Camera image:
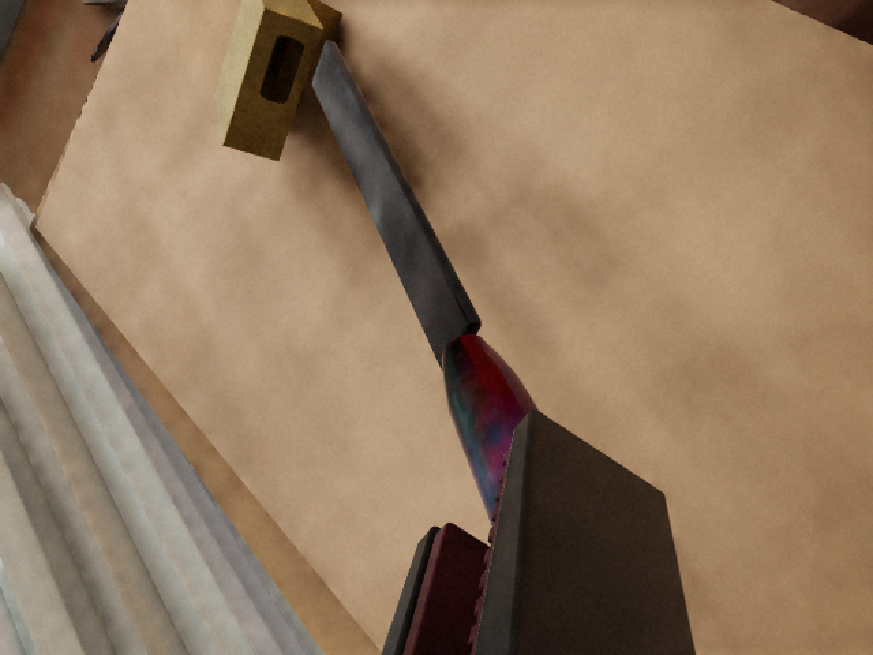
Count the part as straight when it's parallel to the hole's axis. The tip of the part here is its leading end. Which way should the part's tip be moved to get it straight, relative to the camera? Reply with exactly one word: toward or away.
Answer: away
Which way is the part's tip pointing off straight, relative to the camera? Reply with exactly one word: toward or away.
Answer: toward
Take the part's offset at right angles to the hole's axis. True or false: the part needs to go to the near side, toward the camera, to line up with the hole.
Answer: False
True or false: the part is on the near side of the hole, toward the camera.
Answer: True
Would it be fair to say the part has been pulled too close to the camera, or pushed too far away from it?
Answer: pulled
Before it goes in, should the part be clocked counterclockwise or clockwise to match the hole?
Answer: clockwise
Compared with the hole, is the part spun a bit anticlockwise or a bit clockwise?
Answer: anticlockwise
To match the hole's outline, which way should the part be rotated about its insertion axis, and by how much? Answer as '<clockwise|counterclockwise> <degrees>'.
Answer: clockwise 4
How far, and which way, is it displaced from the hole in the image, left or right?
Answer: 10.4 mm right
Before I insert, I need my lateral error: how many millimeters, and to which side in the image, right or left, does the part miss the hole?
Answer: 10.4 mm, right
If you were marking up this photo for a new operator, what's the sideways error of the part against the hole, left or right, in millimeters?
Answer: Right, 10.4 mm
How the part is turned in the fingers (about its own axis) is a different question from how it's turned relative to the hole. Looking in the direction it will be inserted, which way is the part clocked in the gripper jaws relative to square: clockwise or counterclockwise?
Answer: Counterclockwise
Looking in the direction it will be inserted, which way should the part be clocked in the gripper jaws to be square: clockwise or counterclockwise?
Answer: Clockwise
